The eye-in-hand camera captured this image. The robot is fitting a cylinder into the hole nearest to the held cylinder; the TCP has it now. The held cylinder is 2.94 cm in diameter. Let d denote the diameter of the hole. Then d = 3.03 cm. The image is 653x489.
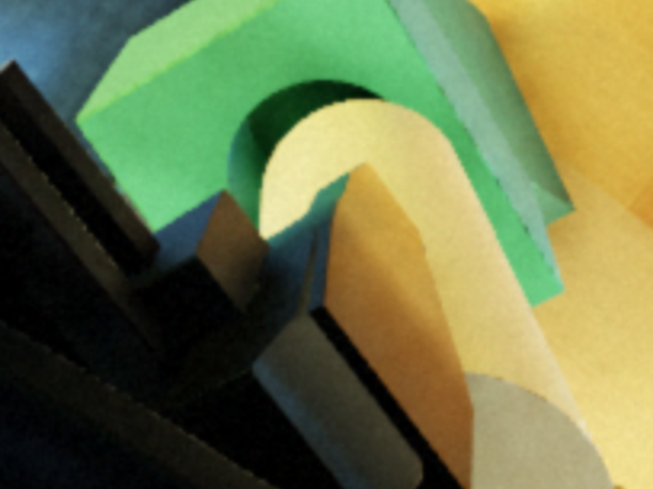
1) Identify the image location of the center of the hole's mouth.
(325, 174)

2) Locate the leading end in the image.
(363, 198)

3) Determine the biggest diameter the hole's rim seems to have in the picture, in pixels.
198

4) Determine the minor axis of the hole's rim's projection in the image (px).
183

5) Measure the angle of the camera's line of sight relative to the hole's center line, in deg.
21.3

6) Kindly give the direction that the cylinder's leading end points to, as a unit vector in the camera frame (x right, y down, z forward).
[-0.01, -0.29, 0.96]

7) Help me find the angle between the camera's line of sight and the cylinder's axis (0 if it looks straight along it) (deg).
17.8

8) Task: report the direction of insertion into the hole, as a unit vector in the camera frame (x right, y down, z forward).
[0.06, -0.37, 0.93]

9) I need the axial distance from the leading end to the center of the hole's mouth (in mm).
11.9

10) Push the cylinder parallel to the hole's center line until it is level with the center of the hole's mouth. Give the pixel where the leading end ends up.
(364, 169)
